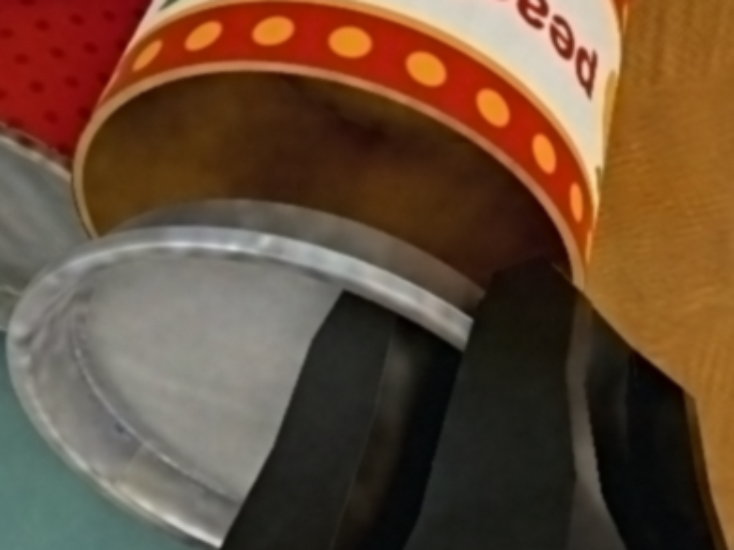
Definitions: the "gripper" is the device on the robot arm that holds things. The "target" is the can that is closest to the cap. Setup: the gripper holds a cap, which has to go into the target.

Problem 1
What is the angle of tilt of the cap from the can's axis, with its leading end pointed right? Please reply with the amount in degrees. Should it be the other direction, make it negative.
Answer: 3

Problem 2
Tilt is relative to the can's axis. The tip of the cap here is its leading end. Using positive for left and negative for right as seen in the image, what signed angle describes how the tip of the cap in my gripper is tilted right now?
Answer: -3°

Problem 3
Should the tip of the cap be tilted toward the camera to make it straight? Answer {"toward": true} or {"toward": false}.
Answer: {"toward": true}

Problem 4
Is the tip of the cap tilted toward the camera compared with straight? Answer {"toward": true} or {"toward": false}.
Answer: {"toward": false}

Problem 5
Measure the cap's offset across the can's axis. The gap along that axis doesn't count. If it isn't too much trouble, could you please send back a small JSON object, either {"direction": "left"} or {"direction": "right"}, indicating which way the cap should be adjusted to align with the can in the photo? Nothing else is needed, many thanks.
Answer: {"direction": "left"}

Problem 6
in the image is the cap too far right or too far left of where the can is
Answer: too far right
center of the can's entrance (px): (327, 255)
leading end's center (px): (316, 386)
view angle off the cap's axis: 56°
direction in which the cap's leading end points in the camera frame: [0.21, -0.71, 0.67]
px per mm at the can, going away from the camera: 4.5
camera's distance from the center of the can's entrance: 15.1 cm
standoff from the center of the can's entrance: 18.5 mm
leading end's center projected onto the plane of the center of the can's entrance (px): (355, 264)
